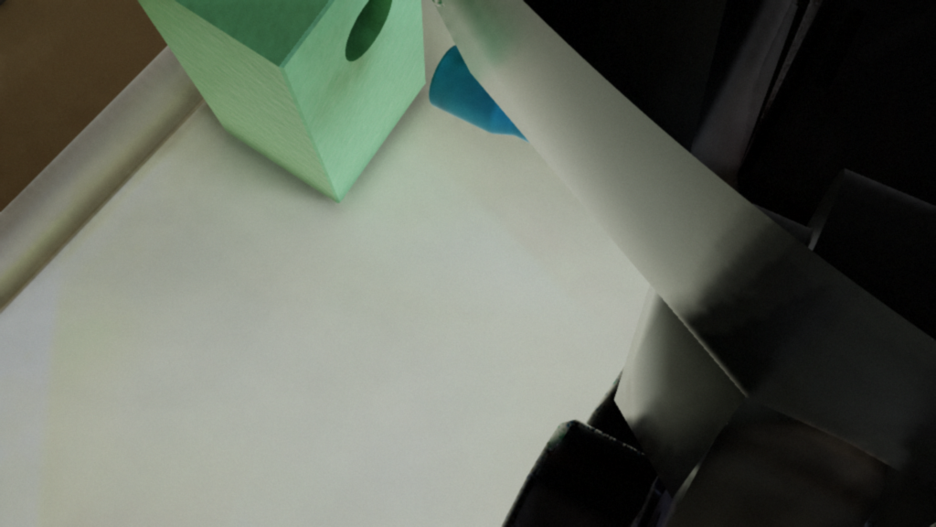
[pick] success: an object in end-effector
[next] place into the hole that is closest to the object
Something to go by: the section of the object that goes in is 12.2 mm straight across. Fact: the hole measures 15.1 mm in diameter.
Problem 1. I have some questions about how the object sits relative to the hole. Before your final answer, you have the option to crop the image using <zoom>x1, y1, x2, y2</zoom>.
<zoom>320, 0, 530, 210</zoom>
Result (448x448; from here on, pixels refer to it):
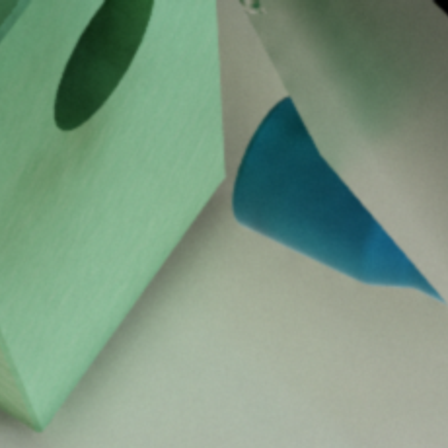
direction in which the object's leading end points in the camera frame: [-0.86, -0.46, 0.21]
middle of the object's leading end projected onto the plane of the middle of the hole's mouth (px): [108, 60]
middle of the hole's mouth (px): [105, 53]

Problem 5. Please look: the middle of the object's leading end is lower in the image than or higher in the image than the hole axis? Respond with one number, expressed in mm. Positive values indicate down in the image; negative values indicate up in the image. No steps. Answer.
0.3
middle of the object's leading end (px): [265, 158]
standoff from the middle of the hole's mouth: 16.4 mm

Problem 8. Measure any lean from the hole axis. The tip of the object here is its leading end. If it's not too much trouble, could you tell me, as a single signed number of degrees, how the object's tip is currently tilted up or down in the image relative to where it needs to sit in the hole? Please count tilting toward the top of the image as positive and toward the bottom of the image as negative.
-5.7°
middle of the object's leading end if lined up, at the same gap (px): [263, 152]

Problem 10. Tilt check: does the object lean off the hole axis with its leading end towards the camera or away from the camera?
away

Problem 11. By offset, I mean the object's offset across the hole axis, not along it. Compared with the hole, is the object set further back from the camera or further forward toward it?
Further back

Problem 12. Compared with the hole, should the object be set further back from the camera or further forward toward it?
Further forward
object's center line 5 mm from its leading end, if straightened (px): [314, 188]
